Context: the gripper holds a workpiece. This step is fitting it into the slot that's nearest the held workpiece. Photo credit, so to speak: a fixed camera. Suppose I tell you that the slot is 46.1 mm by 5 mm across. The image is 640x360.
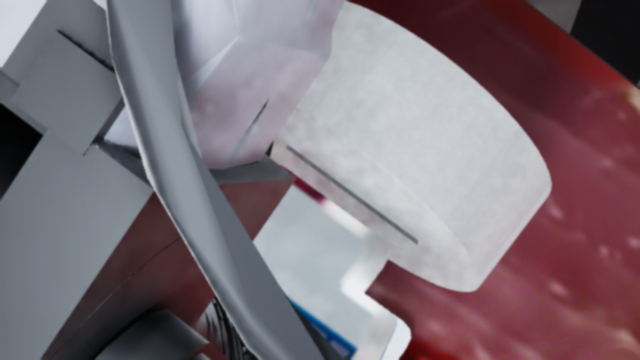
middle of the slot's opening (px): [351, 193]
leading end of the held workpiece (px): [332, 202]
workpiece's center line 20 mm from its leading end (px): [288, 259]
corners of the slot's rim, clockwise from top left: [285, 142], [418, 240], [417, 245], [286, 148]
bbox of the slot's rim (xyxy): [285, 142, 418, 245]
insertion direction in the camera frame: [0.61, -0.76, 0.22]
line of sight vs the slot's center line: 77 degrees
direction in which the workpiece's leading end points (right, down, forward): [0.60, -0.79, 0.12]
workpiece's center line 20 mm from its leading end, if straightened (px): [287, 257]
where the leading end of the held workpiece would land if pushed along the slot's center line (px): [344, 187]
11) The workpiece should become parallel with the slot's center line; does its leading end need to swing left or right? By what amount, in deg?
right, 1 degree
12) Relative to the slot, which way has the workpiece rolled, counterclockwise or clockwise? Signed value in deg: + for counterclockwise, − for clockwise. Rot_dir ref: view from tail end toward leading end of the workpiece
2
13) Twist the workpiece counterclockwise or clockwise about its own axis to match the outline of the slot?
clockwise
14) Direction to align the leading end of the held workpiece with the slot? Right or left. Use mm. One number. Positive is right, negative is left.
3
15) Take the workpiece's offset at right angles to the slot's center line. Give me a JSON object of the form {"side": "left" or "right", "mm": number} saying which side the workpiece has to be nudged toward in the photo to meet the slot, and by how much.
{"side": "right", "mm": 3}
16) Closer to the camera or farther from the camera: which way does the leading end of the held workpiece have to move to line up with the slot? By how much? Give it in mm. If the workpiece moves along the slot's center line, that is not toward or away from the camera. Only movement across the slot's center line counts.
farther, 1 mm
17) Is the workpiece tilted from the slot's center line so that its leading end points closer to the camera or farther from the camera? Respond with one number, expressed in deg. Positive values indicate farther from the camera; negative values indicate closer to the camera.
-6
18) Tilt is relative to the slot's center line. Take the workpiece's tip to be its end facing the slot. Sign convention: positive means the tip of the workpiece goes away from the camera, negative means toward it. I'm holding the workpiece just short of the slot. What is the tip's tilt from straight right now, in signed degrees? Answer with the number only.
-6
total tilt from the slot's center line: 6 degrees
